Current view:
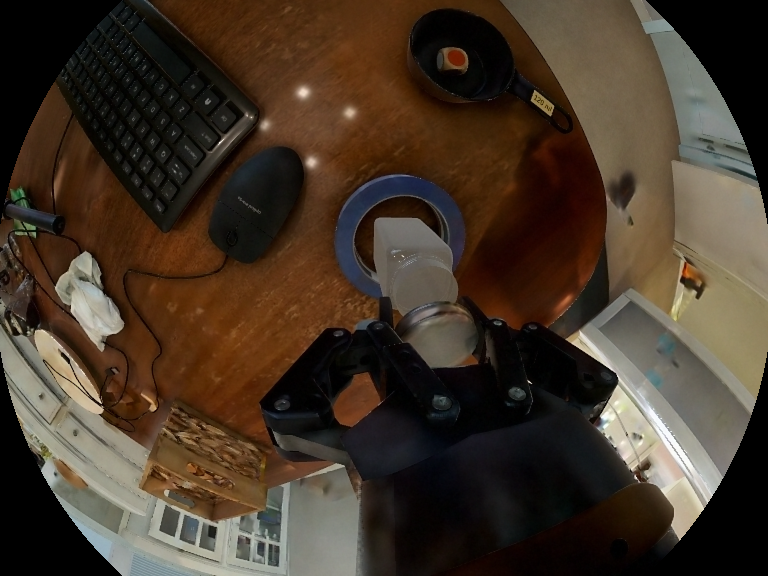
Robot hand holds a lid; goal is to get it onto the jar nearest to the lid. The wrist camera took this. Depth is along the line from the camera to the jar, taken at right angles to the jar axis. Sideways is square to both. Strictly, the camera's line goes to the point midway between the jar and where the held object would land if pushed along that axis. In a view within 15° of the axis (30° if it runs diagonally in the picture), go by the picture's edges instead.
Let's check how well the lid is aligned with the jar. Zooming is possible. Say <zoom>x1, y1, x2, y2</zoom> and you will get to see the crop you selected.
<zoom>350, 230, 540, 420</zoom>
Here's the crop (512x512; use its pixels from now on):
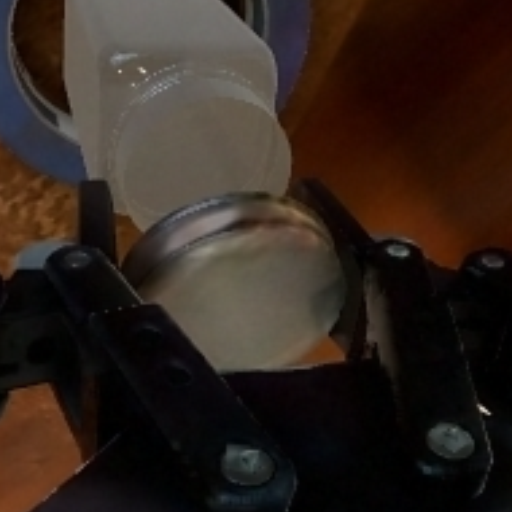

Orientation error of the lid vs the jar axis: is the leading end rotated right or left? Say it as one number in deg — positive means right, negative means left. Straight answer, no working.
+5.5

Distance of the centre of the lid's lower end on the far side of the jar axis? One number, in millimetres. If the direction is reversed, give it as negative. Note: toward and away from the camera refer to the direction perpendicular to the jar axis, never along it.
+14.1

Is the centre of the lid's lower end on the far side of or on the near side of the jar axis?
far side

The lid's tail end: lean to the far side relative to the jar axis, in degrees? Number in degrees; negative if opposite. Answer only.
+4.3

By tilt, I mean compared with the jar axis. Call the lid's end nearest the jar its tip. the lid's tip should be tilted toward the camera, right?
no

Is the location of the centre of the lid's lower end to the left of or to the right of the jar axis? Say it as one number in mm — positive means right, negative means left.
-6.0

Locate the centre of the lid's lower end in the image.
[226, 279]

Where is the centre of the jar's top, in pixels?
[210, 179]

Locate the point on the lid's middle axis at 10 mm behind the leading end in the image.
[237, 315]

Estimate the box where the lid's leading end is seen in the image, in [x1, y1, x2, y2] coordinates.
[114, 190, 332, 353]

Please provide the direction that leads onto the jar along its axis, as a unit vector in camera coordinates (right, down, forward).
[-0.12, -0.46, 0.88]

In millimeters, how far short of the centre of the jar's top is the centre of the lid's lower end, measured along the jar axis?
14.4 mm

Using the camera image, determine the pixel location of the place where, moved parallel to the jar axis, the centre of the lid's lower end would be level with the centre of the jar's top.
[208, 240]
